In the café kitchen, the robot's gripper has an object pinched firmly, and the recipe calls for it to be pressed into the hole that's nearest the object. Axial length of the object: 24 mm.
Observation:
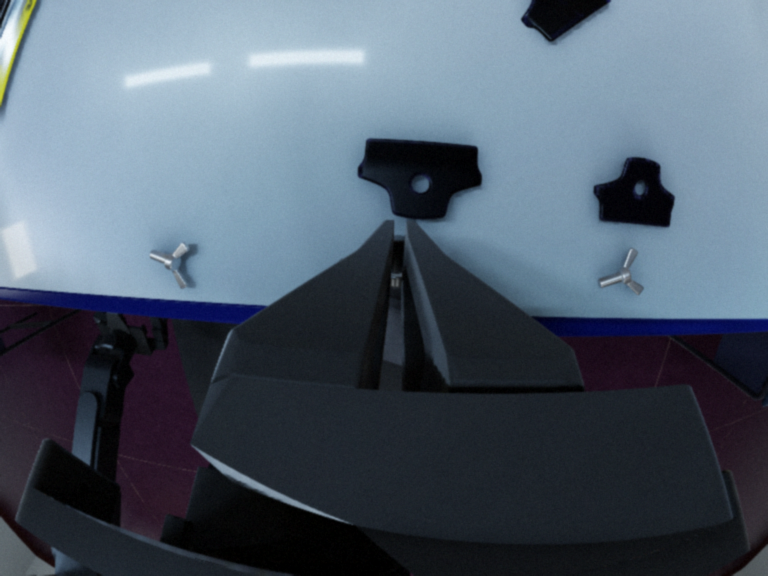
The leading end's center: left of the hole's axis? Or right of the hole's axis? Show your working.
Leading end at (394, 299), hole at (412, 295)
Gap along the axis ≈ 0.7 mm
Pushed straight in, it lands at (394, 301)
Its miss has a component of 17.8 px left
Scale that way ≈ 2.85 px/mm
Offset = 17.8 / 2.85 = 6.2 mm
Final answer: left
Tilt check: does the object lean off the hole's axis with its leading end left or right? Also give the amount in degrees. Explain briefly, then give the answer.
Leading end at (394, 299)
20 mm back along its center line: (397, 248)
If it were straight, that would be at (397, 250)
The difference has a component of 0.5 px right
At about 3.18 px/mm, that's 0.5 / 3.18 = 0.2 mm
Its tail end leans asin(0.2 / 20) = 1° that way, so its leading end points left
Final answer: left, 1 degree
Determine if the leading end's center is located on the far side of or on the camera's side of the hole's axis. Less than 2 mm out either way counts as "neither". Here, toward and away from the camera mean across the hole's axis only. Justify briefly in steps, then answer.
Leading end at (394, 299), hole at (412, 295)
Gap along the axis ≈ 0.7 mm
Pushed straight in, it lands at (394, 301)
Its miss has a component of 7.0 px towards the camera
Scale that way ≈ 1.79 px/mm
Offset = 7.0 / 1.79 = 3.9 mm
Final answer: camera's side
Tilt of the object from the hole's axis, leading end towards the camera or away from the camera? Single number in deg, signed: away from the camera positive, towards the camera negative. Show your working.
Leading end at (394, 299)
20 mm back along its center line: (397, 248)
If it were straight, that would be at (397, 250)
The difference has a component of 1.4 px away from the camera
At about 1.65 px/mm, that's 1.4 / 1.65 = 0.8 mm
Its tail end leans asin(0.8 / 20) = 2° that way, so its leading end points towards the camera
Final answer: -2
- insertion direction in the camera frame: [-0.03, 0.79, 0.61]
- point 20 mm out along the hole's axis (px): (417, 247)
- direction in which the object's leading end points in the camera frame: [-0.04, 0.82, 0.57]
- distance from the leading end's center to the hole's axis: 7.4 mm
